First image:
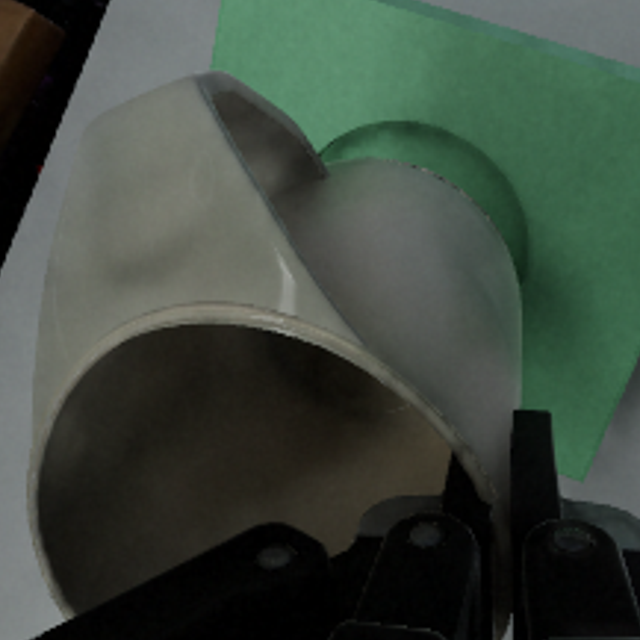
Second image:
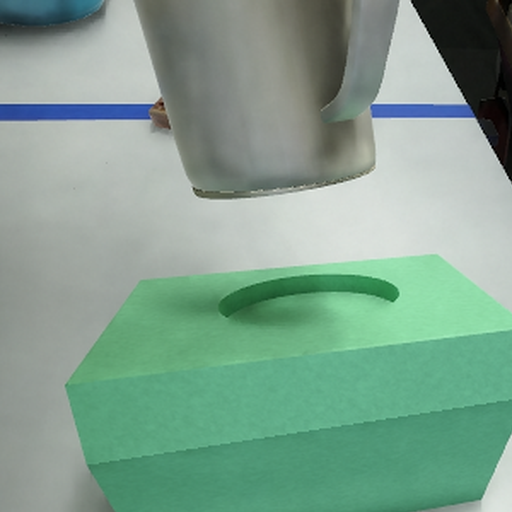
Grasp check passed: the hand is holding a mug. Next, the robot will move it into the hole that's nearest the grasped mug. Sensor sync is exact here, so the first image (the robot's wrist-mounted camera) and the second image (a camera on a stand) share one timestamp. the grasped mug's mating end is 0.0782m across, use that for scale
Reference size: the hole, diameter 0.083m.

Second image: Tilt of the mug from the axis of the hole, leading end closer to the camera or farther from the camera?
Farther
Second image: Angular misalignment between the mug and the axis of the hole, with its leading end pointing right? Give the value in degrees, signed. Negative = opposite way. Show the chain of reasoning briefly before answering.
Leading end at (287, 178)
50 mm back along its center line: (259, 49)
If it were straight, that would be at (272, 49)
The difference has a component of 12.6 px left
At about 2.62 px/mm, that's 12.6 / 2.62 = 4.8 mm
Its tail end leans asin(4.8 / 50) = 6° that way, so its leading end points right
=> +6
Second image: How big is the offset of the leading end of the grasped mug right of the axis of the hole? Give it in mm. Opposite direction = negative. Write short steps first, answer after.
Leading end at (287, 178), hole at (311, 296)
Gap along the axis ≈ 54.7 mm
Pushed straight in, it lands at (301, 301)
Its miss has a component of 10.2 px left
Scale that way ≈ 2.2 px/mm
Offset = 10.2 / 2.2 = 4.6 mm
=> -4.6
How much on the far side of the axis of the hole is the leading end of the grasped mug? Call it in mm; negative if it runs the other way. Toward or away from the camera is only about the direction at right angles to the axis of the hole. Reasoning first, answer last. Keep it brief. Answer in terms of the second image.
The second image: leading end at (287, 178), hole at (311, 296)
The first image: leading end at (376, 293), hole at (405, 242)
Let g be the gap along the axis, d the offset away from the second image's camera, and s the offset to the right in the second image
s ≈ -4.6 mm
In the second image it looks 50.6 mm out along the axis: 0.96 g + 0.28 d = 50.6
In the first image it looks 15.7 mm out along the axis: 0.42 g + 0.86 d + 0.28 s = 15.7
Solving: g = 54.7 mm, d = -7.0 mm
=> -7.0
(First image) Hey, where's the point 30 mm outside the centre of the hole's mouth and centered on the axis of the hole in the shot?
(379, 275)
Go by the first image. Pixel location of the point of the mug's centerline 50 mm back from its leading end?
(332, 384)
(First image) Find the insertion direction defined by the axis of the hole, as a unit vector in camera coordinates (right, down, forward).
[0.26, -0.33, 0.91]
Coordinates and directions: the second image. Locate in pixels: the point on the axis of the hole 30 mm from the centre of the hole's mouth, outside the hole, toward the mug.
(304, 232)
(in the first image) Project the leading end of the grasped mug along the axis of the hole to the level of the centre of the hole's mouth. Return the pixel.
(424, 228)
